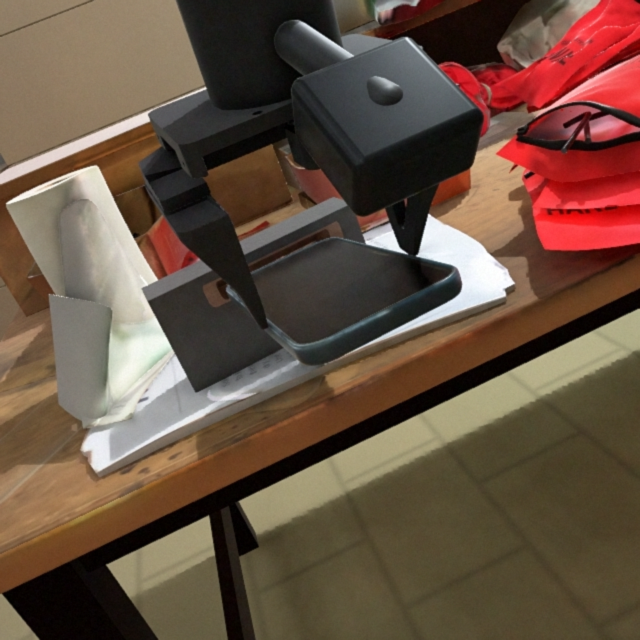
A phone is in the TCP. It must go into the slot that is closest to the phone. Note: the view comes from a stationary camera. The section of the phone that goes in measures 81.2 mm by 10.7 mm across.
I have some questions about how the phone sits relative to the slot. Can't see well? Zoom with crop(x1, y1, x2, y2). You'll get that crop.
crop(160, 90, 520, 450)
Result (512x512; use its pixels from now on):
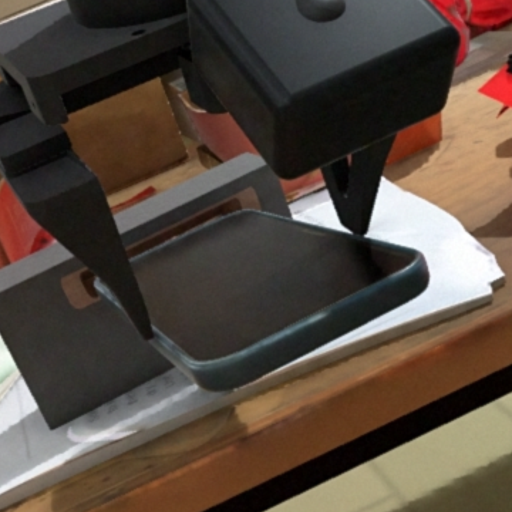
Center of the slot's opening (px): (165, 247)
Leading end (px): (170, 251)
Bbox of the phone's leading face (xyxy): [107, 215, 231, 287]
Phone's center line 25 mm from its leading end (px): (186, 258)
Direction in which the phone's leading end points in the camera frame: [-0.33, -0.20, 0.92]
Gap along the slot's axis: 8.6 mm
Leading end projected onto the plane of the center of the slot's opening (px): (165, 247)
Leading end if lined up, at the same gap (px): (170, 251)

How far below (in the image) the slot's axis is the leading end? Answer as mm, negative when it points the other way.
-0.2

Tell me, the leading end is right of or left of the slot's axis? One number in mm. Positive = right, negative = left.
0.1

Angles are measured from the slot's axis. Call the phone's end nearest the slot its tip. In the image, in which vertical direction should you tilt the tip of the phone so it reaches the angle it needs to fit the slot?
Up

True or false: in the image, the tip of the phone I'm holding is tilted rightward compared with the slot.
True

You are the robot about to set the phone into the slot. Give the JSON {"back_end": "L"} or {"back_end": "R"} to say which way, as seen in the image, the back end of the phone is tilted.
{"back_end": "L"}
